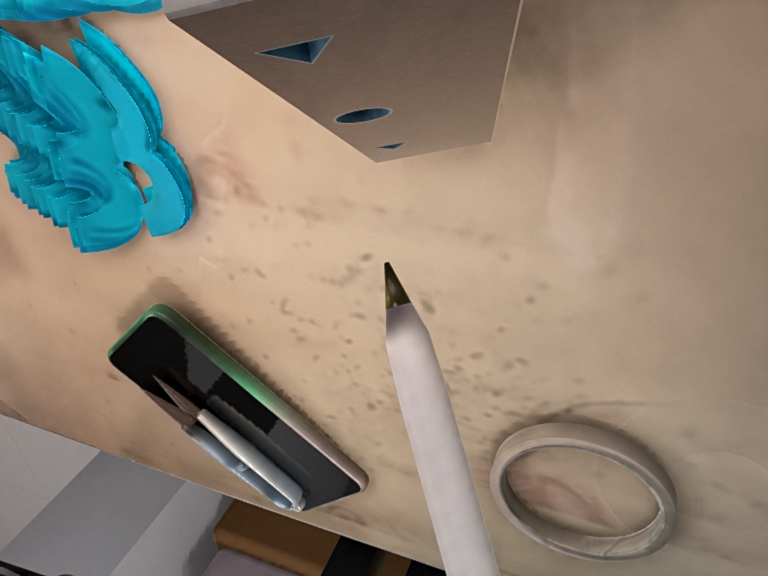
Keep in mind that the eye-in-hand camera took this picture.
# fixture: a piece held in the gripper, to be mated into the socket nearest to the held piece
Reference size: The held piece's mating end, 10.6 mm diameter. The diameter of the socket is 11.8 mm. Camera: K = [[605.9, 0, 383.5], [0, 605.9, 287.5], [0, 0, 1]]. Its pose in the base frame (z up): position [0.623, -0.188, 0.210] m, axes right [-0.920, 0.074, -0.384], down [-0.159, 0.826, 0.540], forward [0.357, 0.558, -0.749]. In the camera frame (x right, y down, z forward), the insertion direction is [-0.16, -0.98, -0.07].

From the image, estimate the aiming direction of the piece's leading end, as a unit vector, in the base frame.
[0.43, -0.77, -0.48]

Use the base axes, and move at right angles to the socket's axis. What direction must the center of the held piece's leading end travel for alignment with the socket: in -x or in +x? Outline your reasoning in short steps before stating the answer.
Move right ≈ 0.1 mm, along [-0.89, -0.07, -0.46]
Move away from the camera ≈ -1.6 mm, along [0.37, 0.50, -0.79]
x: 0.1 × -0.89 + -1.6 × 0.37 = -0.7 mm
Answer: -x

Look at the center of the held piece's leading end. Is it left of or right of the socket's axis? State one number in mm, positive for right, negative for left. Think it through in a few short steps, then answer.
Leading end at (386, 262), socket at (362, 115)
Gap along the axis ≈ 31.2 mm
Pushed straight in, it lands at (362, 117)
Its miss has a component of 0.3 px left
Scale that way ≈ 4.73 px/mm
Offset = 0.3 / 4.73 = 0.1 mm
Answer: -0.1

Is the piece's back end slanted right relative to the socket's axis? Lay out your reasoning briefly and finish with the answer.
Leading end at (386, 262)
50 mm back along its center line: (450, 490)
If it were straight, that would be at (422, 484)
The difference has a component of 25.2 px right
At about 4.63 px/mm, that's 25.2 / 4.63 = 5.4 mm
Its back end leans asin(5.4 / 50) = 6° that way, so its leading end points left
Answer: Yes

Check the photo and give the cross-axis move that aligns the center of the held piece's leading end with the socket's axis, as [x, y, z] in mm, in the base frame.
[-0.7, -0.8, 1.2]

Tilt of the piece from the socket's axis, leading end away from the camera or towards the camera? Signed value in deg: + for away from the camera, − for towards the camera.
9

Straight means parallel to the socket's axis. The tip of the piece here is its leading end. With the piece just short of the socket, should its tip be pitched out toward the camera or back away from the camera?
Out toward the camera

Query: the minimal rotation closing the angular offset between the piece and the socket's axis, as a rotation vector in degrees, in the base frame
[-6, 3, -9]
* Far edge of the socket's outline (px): (363, 121)
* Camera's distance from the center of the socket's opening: 13.2 cm
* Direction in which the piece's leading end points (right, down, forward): [-0.27, -0.96, 0.08]
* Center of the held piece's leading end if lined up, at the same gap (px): (386, 262)
